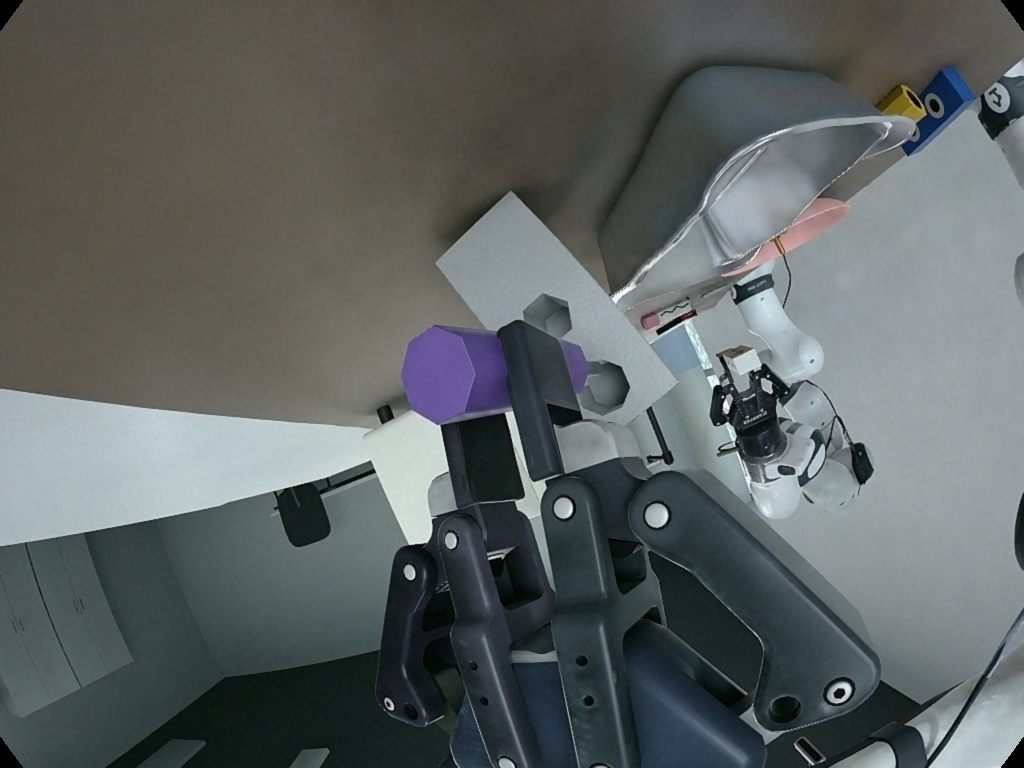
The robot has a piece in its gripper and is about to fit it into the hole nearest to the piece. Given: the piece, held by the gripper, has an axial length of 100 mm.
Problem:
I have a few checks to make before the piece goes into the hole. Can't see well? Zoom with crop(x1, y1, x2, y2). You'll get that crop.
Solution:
crop(520, 290, 680, 450)
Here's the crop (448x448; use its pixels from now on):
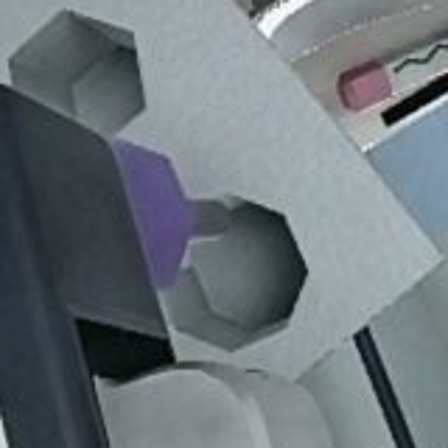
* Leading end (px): [214, 219]
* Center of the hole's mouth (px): [229, 272]
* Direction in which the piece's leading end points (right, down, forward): [0.52, -0.05, 0.85]
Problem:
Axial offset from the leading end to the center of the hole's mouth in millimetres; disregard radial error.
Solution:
Can't tell exactly from nearly end-on: roughly 0 to 17 mm. A side view would settle it.
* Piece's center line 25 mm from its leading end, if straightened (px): [185, 218]
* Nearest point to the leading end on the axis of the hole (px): [226, 273]
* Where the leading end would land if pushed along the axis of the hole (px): [217, 219]
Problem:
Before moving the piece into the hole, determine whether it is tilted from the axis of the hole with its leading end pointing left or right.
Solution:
Right
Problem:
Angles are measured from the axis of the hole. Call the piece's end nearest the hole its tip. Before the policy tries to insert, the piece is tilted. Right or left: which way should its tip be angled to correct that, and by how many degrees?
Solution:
Left, 11 degrees
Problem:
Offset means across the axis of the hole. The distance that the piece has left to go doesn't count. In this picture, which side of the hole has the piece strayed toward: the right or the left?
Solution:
It has strayed toward the left.
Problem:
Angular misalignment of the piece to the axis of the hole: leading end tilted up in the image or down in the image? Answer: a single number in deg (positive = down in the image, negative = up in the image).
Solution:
-1
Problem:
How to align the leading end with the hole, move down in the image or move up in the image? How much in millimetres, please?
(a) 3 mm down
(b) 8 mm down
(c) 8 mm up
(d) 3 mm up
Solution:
b
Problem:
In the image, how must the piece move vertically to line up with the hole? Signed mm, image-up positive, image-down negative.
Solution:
-8 mm
